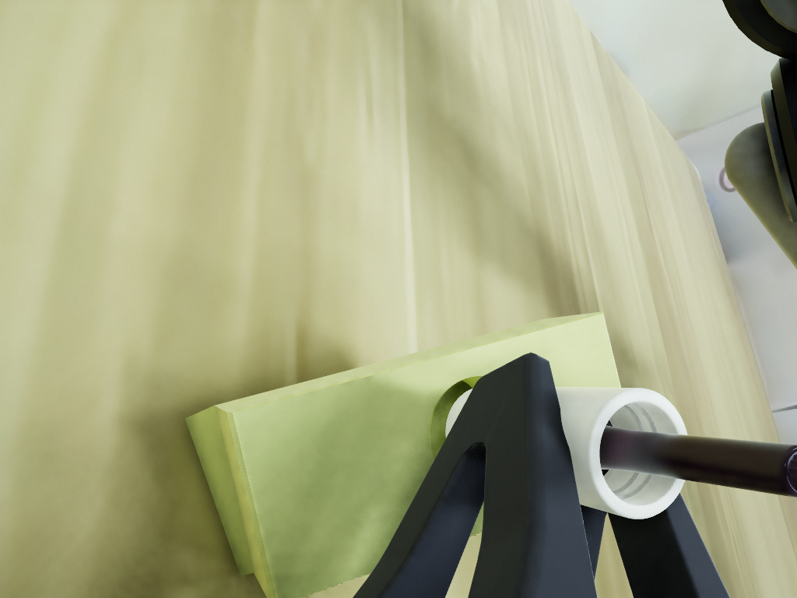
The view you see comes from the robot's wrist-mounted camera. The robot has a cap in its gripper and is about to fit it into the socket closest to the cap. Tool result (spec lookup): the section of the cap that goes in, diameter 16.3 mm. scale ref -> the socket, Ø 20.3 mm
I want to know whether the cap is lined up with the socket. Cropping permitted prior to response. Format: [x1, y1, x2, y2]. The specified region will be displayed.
[350, 208, 740, 598]
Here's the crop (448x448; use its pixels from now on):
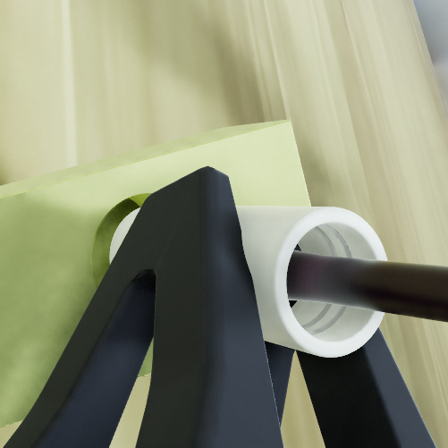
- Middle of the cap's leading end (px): (153, 255)
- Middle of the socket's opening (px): (150, 257)
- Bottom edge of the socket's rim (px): (139, 323)
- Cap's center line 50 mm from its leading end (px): (397, 290)
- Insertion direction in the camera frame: [-0.32, 0.09, 0.94]
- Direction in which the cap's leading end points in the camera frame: [-0.40, 0.09, 0.91]
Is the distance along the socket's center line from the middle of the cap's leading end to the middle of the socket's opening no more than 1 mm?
Yes
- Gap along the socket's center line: 1.0 mm
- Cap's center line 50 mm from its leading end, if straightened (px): (361, 294)
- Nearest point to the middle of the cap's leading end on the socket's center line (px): (153, 258)
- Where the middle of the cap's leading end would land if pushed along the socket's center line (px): (150, 254)
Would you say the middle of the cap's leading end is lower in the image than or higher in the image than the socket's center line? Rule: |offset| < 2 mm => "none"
none
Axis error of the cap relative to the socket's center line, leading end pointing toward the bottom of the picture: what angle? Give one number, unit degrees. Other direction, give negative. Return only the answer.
1
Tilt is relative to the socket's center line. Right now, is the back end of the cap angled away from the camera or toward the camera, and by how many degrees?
Away from the camera, 5 degrees
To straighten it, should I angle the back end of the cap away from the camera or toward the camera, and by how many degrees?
Toward the camera, 5 degrees
